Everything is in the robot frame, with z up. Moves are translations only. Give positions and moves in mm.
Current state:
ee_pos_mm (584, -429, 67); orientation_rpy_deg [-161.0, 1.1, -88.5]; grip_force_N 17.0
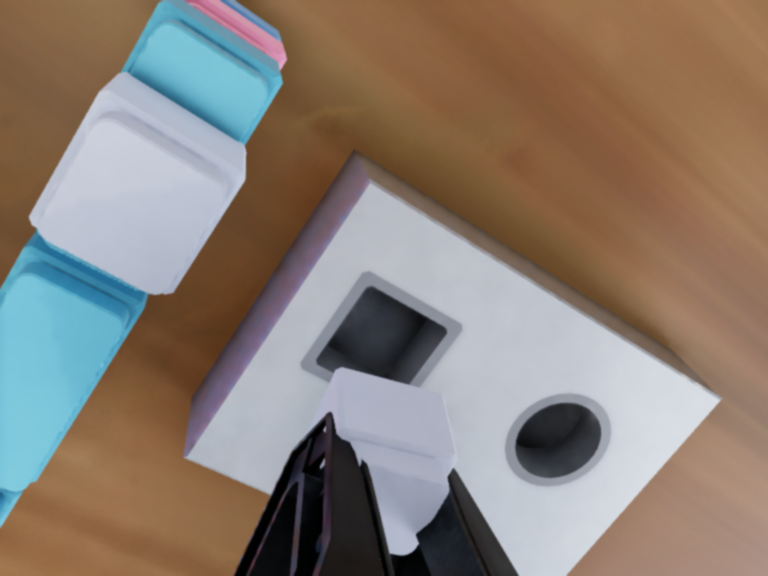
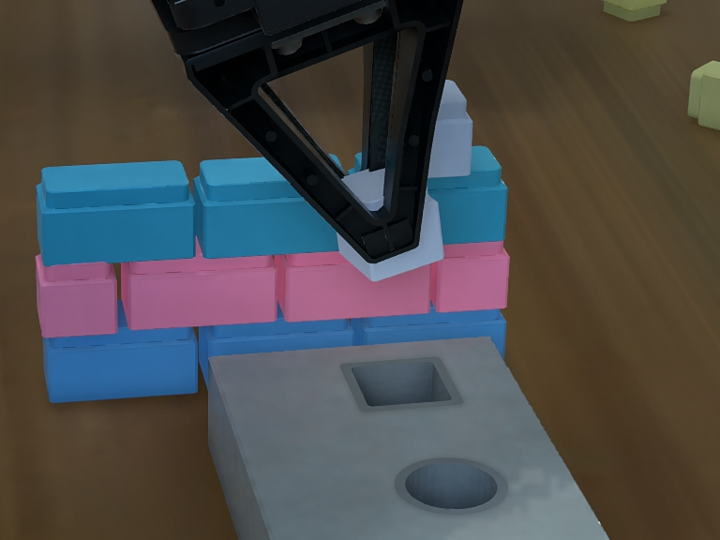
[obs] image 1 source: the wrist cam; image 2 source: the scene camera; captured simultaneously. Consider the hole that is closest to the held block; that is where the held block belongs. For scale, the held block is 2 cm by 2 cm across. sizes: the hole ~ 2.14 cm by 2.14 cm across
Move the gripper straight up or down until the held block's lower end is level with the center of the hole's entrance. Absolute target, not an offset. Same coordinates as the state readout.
(584, -429, 35)
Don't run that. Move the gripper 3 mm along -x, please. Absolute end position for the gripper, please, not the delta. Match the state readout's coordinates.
(581, -429, 67)
